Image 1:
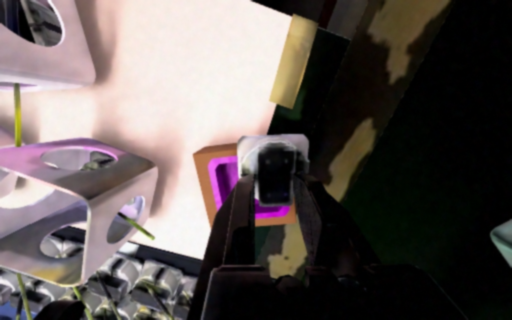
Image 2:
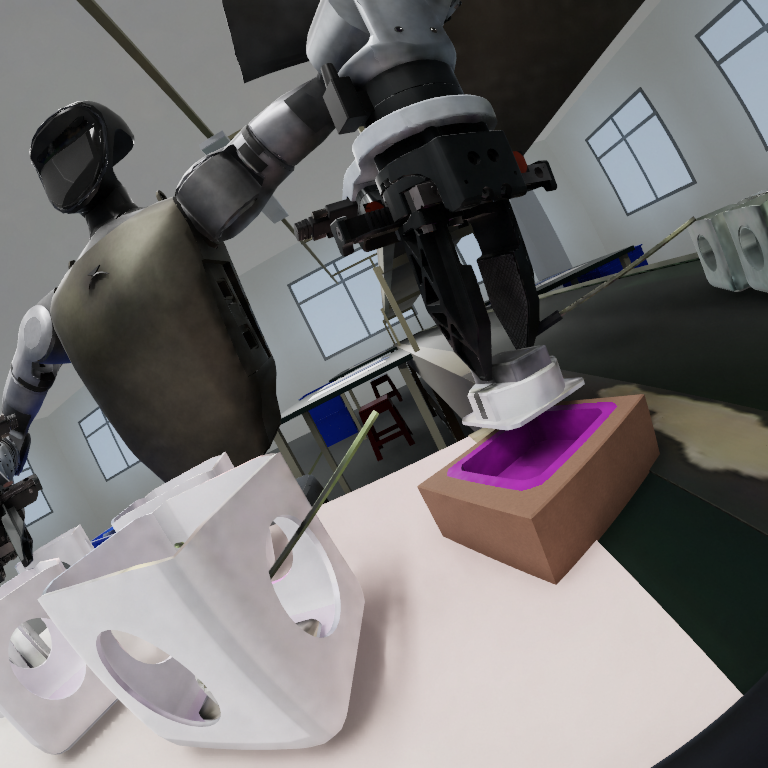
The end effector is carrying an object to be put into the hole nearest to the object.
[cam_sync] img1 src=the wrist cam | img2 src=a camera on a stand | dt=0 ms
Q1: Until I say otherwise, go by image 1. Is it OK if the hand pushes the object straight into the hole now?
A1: Not yet. Swing the object's tail end 3° left, pivoting on its leading end. Turn it 6° counterclockwise, as seen from its tail end. Shift the object 16.7 mm left and 23.3 mm away from the camera. Then push it straight in.
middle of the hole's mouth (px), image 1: (249, 188)
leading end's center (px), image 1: (272, 165)
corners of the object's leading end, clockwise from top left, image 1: (236, 135), (308, 133), (304, 193), (239, 194)
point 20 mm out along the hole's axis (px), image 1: (247, 201)
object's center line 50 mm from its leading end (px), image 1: (282, 200)
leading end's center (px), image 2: (523, 406)
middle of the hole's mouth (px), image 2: (530, 440)
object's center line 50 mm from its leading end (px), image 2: (486, 309)
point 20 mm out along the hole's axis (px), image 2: (513, 398)
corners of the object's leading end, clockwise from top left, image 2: (459, 426), (529, 385), (591, 383), (515, 434)
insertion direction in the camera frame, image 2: [0.45, 0.89, 0.10]
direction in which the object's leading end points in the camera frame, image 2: [0.40, 0.91, 0.10]
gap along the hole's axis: 6.3 mm
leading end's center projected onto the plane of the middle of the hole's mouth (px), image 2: (528, 417)
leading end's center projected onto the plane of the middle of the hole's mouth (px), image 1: (271, 163)
